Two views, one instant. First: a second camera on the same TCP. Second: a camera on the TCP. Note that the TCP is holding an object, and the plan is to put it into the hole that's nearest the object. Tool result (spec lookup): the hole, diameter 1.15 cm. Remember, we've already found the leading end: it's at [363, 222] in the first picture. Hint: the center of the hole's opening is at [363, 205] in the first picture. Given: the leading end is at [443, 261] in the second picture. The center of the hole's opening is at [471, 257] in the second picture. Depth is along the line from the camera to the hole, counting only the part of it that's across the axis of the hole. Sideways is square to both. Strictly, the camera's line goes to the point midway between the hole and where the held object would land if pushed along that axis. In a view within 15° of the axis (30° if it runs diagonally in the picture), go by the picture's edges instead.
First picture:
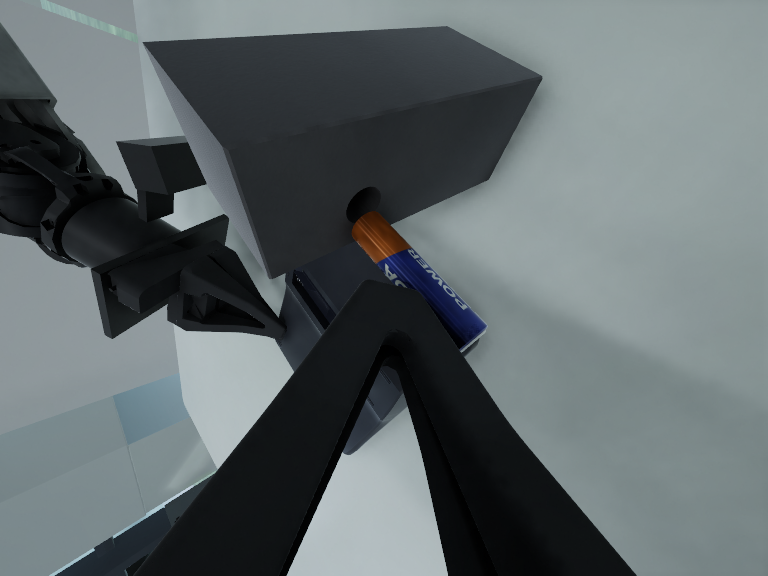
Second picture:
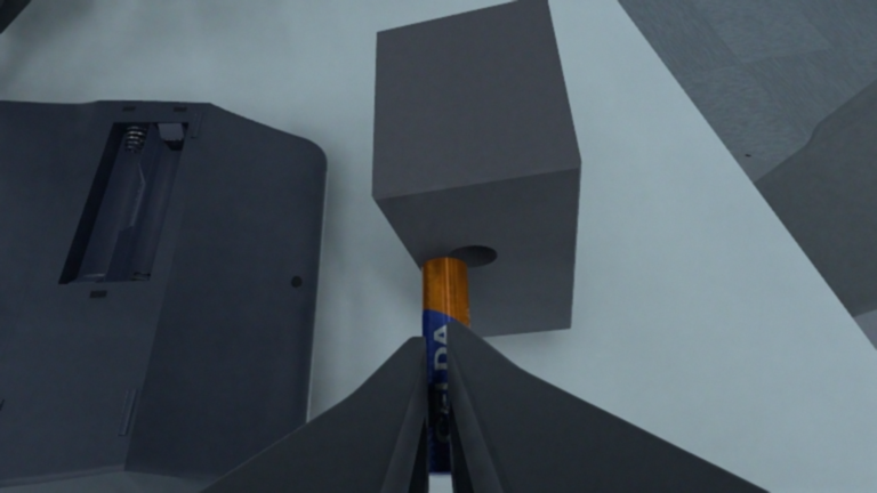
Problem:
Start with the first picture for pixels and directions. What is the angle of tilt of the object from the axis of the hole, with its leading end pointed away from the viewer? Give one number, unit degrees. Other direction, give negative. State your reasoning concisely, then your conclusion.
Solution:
If it were straight, the object would be seen about 56° from end-on
It's seen about 57° from end-on
Its back end leans 57 - 56 = 1° away from the viewer, so its leading end points toward the viewer
Answer: -1

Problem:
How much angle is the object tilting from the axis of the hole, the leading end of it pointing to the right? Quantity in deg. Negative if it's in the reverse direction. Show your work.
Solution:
Leading end at [363, 222]
30 mm back along its center line: [432, 297]
If it were straight, that would be at [432, 296]
The difference has a component of 1.1 px to the left
At about 3.97 px/mm, that's 1.1 / 3.97 = 0.3 mm
Its back end leans asin(0.3 / 30) = 1° that way, so its leading end points to the right
Answer: 1

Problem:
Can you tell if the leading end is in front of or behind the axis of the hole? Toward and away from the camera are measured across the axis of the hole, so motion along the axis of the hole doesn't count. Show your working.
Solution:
The first picture: leading end at [363, 222], hole at [363, 205]
The second picture: leading end at [443, 261], hole at [471, 257]
Let g be the gap along the axis, d the offset away from the first picture's camera, and s the offset to the right in the first picture
s ≈ -3.4 mm
In the first picture it looks 3.3 mm out along the axis: 0.81 g + 0.59 d + 0.02 s = 3.3
In the second picture it looks -6.4 mm across the axis (right is positive): -0.73 d + 0.69 s = -6.4
Solving: g = 0.1 mm, d = 5.6 mm
Answer: behind

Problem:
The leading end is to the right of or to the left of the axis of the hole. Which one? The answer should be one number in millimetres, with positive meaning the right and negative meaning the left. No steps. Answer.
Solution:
-3.4
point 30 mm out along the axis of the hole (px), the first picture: [439, 283]
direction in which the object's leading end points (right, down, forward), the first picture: [-0.61, -0.71, 0.35]
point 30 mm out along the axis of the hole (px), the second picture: [482, 394]
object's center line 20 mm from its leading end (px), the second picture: [446, 348]
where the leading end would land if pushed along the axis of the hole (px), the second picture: [443, 261]
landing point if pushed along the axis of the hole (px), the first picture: [363, 222]
